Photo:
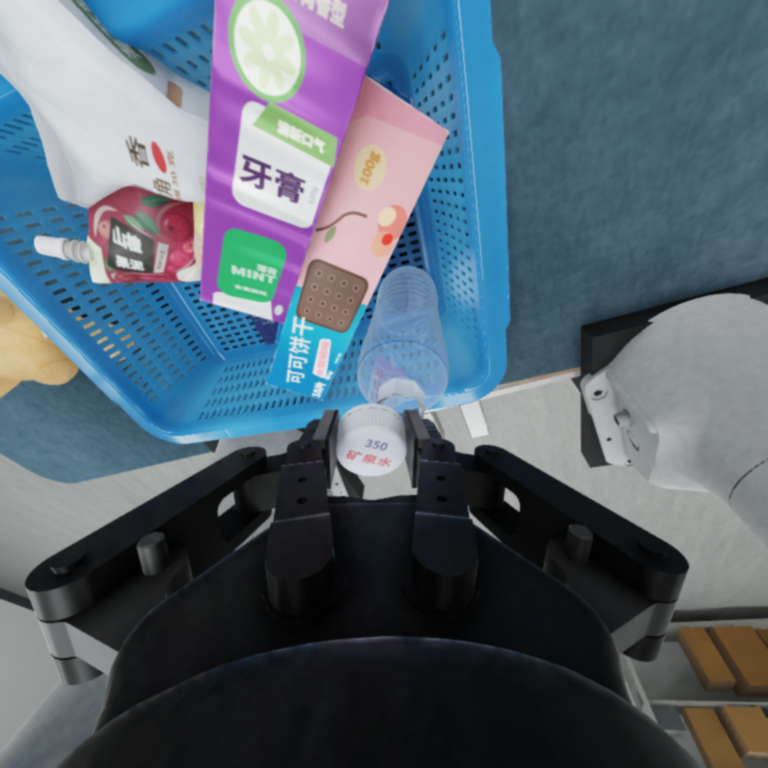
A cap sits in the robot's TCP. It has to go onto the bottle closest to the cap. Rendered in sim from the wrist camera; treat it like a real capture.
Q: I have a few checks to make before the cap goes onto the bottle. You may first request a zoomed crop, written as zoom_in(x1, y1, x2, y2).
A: zoom_in(310, 320, 470, 480)
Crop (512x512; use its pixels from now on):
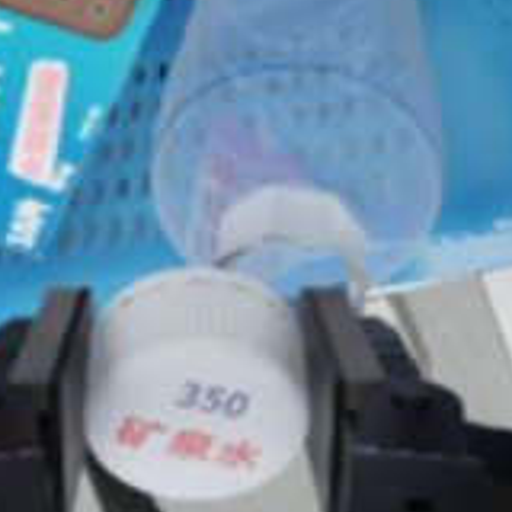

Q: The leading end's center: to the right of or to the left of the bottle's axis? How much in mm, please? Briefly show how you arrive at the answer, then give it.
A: Leading end at [196, 348], bottle at [287, 297]
Gap along the axis ≈ 13.1 mm
Pushed straight on, it lands at [205, 292]
Its miss has a component of 82.0 px to the left
Scale that way ≈ 5.99 px/mm
Offset = 82.0 / 5.99 = 13.7 mm
Answer: 13.7 mm left

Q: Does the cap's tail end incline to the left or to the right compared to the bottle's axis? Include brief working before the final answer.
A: Leading end at [196, 348]
10 mm back along its center line: [197, 395]
If it were straight, that would be at [188, 396]
The difference has a component of 8.3 px to the right
At about 6.74 px/mm, that's 8.3 / 6.74 = 1.2 mm
Its tail end leans asin(1.2 / 10) = 7° that way, so its leading end points to the left
Answer: Right
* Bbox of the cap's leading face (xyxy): [90, 266, 301, 421]
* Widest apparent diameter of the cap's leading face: 211 px
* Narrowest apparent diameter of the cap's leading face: 155 px
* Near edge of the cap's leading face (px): [202, 265]
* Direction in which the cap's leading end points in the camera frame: [-0.04, -0.57, 0.82]
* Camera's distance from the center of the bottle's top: 16.3 cm
